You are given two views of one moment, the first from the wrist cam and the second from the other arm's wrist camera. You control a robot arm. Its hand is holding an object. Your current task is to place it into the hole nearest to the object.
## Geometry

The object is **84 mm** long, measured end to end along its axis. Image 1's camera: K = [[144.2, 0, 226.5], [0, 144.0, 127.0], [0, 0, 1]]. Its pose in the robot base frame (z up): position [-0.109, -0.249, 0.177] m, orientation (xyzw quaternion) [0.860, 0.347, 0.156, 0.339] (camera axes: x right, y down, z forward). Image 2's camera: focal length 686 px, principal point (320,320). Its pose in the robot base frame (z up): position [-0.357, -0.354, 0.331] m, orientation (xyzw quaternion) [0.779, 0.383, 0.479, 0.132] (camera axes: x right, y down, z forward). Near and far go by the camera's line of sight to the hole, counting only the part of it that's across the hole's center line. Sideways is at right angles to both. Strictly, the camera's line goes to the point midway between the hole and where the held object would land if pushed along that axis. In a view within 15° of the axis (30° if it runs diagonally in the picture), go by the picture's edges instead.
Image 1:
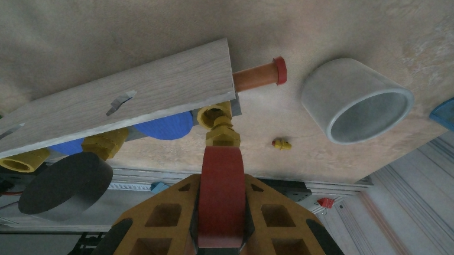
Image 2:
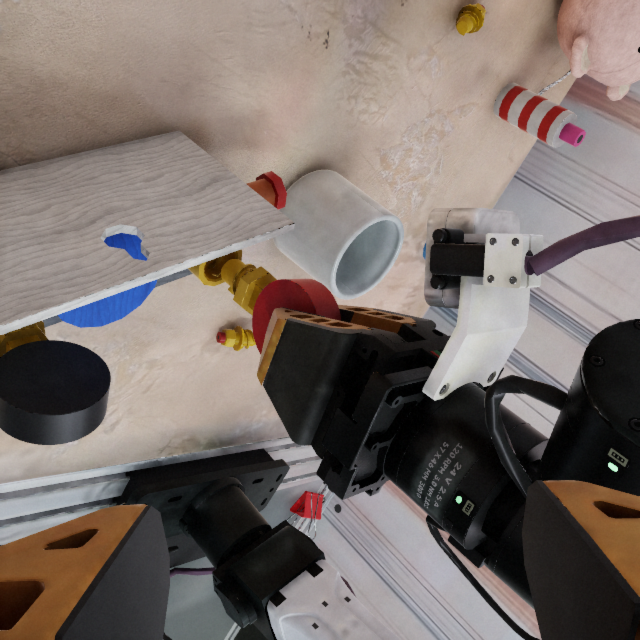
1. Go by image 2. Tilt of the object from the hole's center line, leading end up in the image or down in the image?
down
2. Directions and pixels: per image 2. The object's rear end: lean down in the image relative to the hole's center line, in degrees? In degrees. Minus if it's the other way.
-2
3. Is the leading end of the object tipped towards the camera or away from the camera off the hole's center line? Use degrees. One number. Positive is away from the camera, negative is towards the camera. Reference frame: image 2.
3
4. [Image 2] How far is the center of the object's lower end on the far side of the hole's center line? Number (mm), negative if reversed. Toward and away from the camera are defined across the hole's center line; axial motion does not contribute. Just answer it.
7.6
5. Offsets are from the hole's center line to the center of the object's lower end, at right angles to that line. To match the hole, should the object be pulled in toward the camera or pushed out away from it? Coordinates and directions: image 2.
Pulled in
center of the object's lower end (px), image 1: (222,122)
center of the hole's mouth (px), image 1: (214,118)
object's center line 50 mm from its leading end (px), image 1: (222,174)
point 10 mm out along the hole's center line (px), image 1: (214,127)
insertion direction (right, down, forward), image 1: [-0.03, -0.69, 0.72]
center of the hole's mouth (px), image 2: (221,264)
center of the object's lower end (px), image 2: (230,268)
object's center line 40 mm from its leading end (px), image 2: (273,305)
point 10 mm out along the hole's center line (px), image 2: (231,274)
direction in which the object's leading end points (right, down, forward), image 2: [-0.65, -0.53, 0.54]
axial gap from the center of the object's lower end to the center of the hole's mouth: 0.8 mm
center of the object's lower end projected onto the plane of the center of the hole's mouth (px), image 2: (229,268)
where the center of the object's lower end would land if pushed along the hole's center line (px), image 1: (222,121)
